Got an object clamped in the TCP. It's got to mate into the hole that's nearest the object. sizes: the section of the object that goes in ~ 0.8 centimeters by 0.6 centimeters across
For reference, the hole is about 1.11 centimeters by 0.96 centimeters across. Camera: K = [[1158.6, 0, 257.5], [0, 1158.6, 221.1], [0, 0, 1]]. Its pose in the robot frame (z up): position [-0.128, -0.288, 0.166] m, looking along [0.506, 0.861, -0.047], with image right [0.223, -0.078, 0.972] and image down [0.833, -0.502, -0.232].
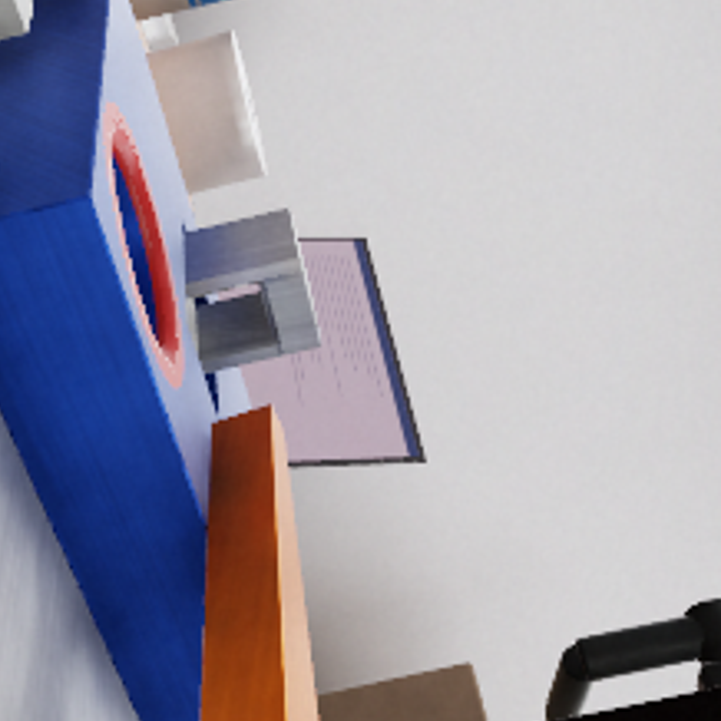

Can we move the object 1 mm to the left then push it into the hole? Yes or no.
No. Roll the object 7° clockwise, as seen from its rear end. Then make that move, and guide it straight in.
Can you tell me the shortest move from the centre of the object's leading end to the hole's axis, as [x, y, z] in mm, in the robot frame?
[0.0, 0.0, -1.2]
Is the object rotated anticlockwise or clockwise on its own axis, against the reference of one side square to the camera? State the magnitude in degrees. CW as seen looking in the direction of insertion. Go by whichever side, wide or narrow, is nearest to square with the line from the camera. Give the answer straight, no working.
Anticlockwise, 17°
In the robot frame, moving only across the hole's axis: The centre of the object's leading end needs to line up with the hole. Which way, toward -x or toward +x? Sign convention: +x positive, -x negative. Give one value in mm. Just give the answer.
0
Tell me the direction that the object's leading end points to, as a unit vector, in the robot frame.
[0.01, 1.00, 0.02]
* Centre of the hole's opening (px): (227, 322)
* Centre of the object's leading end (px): (247, 426)
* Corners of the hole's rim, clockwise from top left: (179, 303), (259, 284), (274, 340), (197, 358)
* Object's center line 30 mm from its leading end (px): (262, 619)
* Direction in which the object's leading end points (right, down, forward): [-0.06, -0.50, 0.86]
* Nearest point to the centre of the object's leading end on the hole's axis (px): (237, 428)
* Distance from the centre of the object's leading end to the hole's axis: 1 mm
